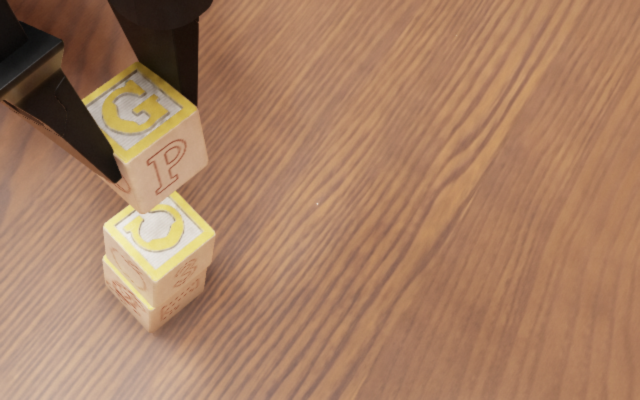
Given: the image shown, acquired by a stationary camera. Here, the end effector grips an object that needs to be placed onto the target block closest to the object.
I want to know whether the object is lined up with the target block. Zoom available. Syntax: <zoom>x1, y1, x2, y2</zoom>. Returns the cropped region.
<zoom>10, 10, 330, 330</zoom>
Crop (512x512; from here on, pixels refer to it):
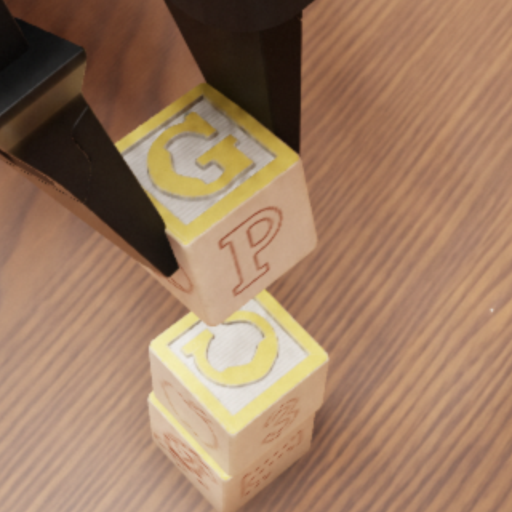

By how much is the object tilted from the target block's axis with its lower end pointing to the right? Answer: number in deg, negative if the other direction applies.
10

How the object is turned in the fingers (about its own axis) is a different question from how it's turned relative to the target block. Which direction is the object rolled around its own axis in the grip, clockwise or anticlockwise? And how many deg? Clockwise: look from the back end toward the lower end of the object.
Clockwise, 5°

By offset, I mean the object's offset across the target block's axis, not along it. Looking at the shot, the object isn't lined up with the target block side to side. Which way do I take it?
Right

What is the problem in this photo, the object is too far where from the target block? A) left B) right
A

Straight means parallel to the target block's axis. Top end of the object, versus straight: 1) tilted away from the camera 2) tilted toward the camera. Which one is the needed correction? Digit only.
2

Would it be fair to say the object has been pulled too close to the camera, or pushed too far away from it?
pushed
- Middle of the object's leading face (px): (221, 247)
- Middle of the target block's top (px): (239, 350)
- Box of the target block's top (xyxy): [144, 267, 333, 438]
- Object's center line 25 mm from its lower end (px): (200, 174)
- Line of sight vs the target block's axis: 24°
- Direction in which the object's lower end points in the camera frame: [0.02, 0.55, 0.84]

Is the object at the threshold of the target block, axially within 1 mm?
No
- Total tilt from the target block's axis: 13°
